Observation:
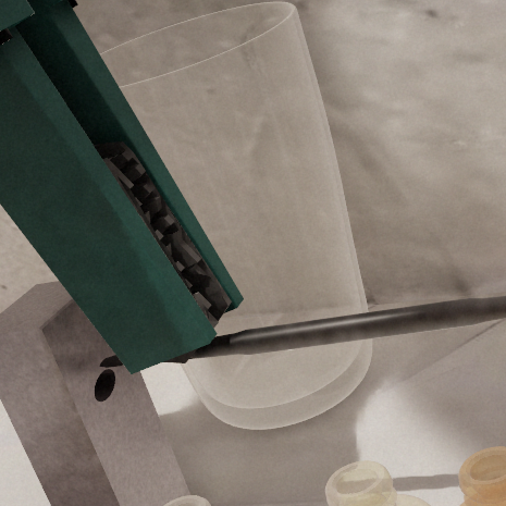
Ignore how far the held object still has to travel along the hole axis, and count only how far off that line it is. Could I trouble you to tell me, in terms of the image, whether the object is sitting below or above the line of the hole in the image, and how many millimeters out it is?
Above, 6 mm

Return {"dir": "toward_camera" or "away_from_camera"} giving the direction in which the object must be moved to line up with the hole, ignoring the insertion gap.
{"dir": "away_from_camera"}

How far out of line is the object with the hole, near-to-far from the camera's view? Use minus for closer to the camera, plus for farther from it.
-3 mm
